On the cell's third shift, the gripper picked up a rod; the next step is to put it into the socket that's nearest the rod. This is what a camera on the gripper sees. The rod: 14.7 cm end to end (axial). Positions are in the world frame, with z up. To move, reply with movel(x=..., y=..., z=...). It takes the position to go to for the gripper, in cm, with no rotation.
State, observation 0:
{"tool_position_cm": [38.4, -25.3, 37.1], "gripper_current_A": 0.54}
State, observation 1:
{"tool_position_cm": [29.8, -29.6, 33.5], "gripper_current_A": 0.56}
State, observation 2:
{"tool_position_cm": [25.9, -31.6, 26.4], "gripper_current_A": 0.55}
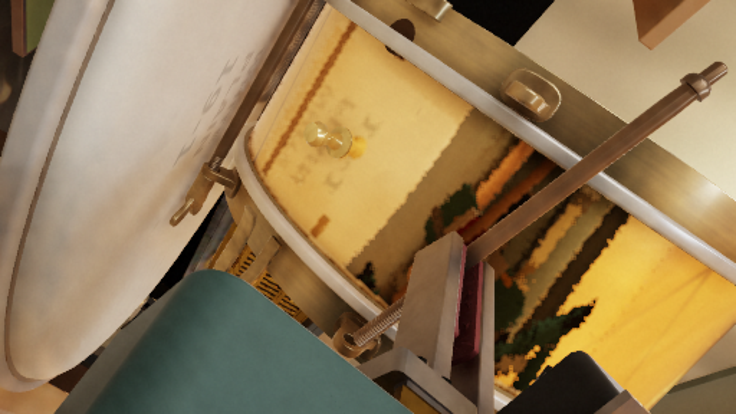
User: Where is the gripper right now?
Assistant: [25.9, -31.6, 26.4]

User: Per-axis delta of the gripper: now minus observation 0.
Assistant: [-12.5, -6.3, -10.7]
